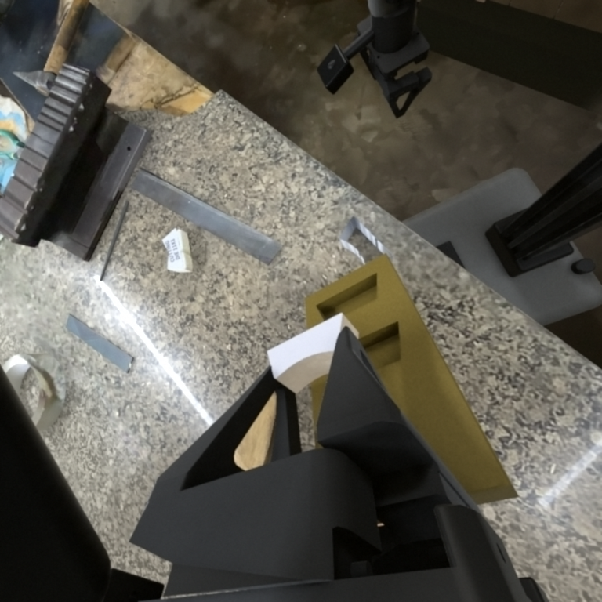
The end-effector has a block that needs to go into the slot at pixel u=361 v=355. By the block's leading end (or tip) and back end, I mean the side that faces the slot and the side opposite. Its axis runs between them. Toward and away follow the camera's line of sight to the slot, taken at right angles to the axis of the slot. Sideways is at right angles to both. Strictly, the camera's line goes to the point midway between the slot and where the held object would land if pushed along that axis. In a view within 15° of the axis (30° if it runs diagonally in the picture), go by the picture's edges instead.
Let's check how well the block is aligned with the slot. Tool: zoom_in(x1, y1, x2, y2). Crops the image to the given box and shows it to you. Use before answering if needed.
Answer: zoom_in(190, 290, 430, 530)
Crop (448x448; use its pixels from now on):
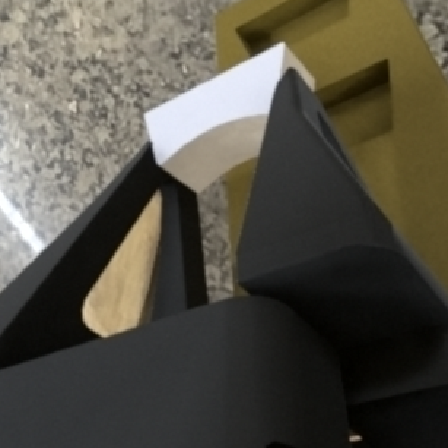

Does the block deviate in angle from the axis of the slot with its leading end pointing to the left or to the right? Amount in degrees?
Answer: right, 1 degree

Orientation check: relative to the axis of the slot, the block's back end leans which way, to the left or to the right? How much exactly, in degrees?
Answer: left, 1 degree

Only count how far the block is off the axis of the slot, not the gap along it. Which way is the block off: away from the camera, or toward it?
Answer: toward

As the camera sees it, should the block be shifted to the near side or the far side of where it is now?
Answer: the far side

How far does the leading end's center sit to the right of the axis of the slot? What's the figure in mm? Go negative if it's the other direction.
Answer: -19.5

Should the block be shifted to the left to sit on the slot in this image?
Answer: No

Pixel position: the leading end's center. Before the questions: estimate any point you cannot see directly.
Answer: (247, 140)

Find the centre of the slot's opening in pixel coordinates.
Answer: (320, 122)

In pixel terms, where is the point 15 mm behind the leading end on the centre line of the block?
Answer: (218, 113)

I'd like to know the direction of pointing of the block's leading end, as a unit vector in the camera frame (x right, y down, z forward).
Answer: [0.58, 0.61, 0.54]

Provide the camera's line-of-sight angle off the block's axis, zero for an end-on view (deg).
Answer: 45 degrees

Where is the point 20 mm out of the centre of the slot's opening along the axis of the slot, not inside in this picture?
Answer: (289, 86)

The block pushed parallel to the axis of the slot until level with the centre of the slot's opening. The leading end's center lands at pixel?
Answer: (278, 169)
